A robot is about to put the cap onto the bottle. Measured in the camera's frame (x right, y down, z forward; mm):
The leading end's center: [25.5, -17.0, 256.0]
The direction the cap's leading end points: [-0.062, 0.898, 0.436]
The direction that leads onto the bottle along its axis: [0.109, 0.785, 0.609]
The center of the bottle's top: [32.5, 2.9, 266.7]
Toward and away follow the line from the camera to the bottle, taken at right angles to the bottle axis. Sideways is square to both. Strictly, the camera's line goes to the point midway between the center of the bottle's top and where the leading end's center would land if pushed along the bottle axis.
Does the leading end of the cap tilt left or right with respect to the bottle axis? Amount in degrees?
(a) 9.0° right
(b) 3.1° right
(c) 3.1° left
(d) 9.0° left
d
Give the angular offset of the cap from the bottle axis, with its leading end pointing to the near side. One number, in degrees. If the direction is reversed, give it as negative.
12.6
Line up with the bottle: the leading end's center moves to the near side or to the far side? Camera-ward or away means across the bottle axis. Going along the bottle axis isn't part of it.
Near side
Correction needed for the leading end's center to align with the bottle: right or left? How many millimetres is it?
Right, 4.8 mm
